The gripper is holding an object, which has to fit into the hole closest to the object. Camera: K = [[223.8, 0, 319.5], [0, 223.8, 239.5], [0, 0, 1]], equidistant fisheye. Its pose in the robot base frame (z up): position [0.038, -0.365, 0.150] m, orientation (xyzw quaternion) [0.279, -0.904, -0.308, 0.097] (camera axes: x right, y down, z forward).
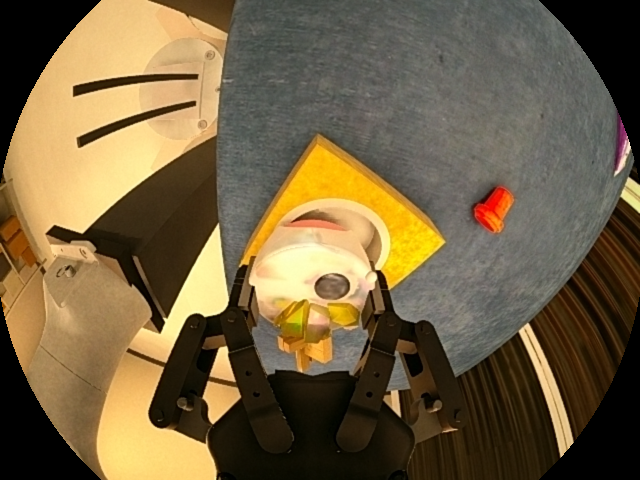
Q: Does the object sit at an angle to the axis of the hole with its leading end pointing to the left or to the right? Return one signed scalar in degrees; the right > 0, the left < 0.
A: -1
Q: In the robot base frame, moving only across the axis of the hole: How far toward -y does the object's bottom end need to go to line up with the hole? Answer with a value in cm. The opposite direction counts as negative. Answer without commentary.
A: 0.64
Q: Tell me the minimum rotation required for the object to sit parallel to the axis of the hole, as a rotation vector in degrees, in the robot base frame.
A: [-4, -1, 0]
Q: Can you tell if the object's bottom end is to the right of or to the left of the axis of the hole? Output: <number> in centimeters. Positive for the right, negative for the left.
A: -1.27
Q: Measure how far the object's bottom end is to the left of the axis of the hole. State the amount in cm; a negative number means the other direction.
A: 1.27
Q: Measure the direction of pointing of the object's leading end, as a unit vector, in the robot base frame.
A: [-0.02, 0.07, -1.00]
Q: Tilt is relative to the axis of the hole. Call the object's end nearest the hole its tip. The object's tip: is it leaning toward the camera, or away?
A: away
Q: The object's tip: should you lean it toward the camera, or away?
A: toward
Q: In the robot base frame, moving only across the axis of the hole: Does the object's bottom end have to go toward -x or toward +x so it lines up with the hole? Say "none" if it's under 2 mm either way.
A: -x
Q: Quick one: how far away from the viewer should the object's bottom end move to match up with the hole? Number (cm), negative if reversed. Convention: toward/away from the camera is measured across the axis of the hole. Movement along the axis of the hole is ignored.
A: 0.11
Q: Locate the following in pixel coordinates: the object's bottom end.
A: (311, 264)
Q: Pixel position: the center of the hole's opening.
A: (330, 252)
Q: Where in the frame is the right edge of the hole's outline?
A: (381, 252)
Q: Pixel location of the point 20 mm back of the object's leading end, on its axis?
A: (311, 287)
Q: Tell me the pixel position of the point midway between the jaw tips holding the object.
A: (311, 270)
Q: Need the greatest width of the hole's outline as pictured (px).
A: 103 px
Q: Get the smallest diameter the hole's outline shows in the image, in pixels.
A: 79 px
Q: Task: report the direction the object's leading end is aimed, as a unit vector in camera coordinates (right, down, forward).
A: [-0.03, -0.55, 0.83]
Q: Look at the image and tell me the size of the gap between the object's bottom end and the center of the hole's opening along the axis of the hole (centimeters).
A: 1.27 cm
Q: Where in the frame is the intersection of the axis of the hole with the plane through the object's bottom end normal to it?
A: (331, 265)
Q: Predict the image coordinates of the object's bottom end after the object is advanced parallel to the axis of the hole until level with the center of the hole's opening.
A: (312, 251)
